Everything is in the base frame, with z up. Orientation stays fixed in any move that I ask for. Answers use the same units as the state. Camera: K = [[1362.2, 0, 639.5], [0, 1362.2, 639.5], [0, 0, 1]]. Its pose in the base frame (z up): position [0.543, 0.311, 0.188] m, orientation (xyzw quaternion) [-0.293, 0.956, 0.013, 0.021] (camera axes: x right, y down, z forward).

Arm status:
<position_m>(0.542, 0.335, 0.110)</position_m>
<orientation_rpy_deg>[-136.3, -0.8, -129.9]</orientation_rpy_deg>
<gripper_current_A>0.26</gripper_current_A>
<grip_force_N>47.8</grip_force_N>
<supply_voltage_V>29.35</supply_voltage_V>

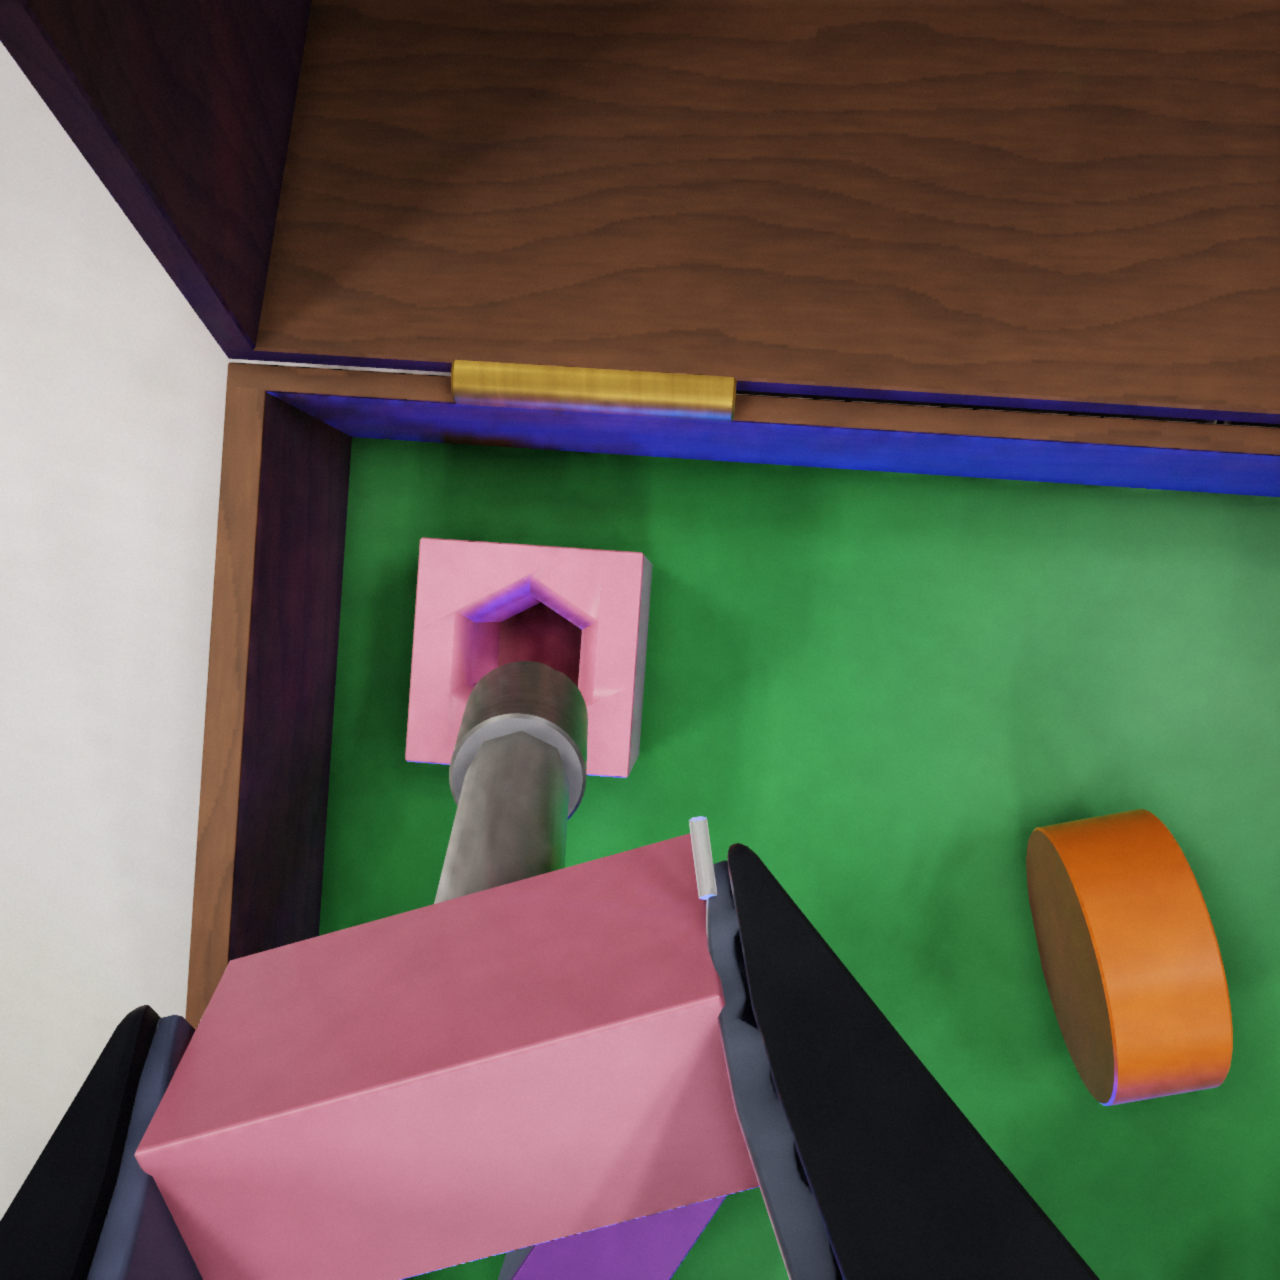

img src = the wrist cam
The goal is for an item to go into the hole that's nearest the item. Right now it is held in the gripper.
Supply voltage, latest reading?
29.35 V

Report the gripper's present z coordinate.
0.110

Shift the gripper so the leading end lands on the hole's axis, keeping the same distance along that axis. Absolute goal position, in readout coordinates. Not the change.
(0.548, 0.333, 0.110)
